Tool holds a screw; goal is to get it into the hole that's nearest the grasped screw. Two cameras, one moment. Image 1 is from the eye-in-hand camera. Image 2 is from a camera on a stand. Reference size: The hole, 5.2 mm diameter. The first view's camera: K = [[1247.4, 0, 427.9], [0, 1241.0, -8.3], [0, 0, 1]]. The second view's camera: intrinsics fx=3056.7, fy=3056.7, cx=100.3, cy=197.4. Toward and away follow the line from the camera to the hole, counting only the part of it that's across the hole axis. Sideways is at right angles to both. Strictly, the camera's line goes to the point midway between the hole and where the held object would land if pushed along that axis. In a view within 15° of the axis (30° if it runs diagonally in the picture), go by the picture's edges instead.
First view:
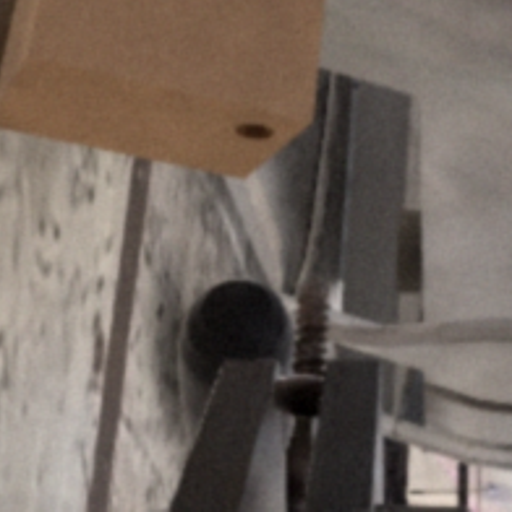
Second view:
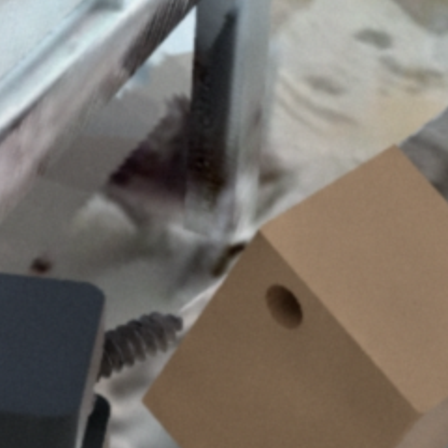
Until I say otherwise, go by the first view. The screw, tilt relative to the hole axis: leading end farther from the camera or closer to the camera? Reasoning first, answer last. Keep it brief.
Leading end at x=315, y=279
10 mm back along its center line: x=308, y=355
If it were straight, that would be at x=308, y=358
The difference has a component of 2.5 px closer to the camera
At about 1.81 px/mm, that's 2.5 / 1.81 = 1.4 mm
Its back end leans asin(1.4 / 10) = 8° that way, so its leading end points farther from the camera
So: farther

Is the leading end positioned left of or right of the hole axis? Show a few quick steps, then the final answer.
Leading end at x=315, y=279, hole at x=254, y=131
Gap along the axis ≈ 18.8 mm
Pushed straight in, it lands at x=327, y=141
Its miss has a component of 74.0 px right
Scale that way ≈ 7.51 px/mm
Offset = 74.0 / 7.51 = 9.9 mm
So: right

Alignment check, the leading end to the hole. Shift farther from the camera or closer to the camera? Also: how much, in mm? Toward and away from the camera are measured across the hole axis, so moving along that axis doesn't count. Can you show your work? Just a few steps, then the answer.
The first view: leading end at x=315, y=279, hole at x=254, y=131
The second view: leading end at x=180, y=321, hole at x=284, y=306
Let g be the gap along the axis, d the offset away from the first view's camera, and s the offset to the right in the first view
s ≈ 9.9 mm
In the first view it looks 17.8 mm out along the axis: 0.93 g + 0.37 d - 0.01 s = 17.8
In the second view it looks -4.3 mm across the axis (down is positive): 0.84 d - 0.55 s = -4.3
Solving: g = 18.7 mm, d = 1.4 mm
So: 1.4 mm closer

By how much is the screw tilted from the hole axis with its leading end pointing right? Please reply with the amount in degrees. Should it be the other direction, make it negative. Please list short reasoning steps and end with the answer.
Leading end at x=315, y=279
10 mm back along its center line: x=308, y=355
If it were straight, that would be at x=308, y=358
The difference has a component of 0.2 px right
At about 8.14 px/mm, that's 0.2 / 8.14 = 0.0 mm
Its back end leans asin(0.0 / 10) = 0° that way
So: 0
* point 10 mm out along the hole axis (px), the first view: x=245, y=203
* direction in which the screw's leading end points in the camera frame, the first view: [0.02, -0.80, 0.60]
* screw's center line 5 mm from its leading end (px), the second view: x=140, y=339
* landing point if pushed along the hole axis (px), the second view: x=306, y=243

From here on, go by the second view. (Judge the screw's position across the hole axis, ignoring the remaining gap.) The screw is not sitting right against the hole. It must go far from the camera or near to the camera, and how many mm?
Far from the camera, by 8.9 mm.

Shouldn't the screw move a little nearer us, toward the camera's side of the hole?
No
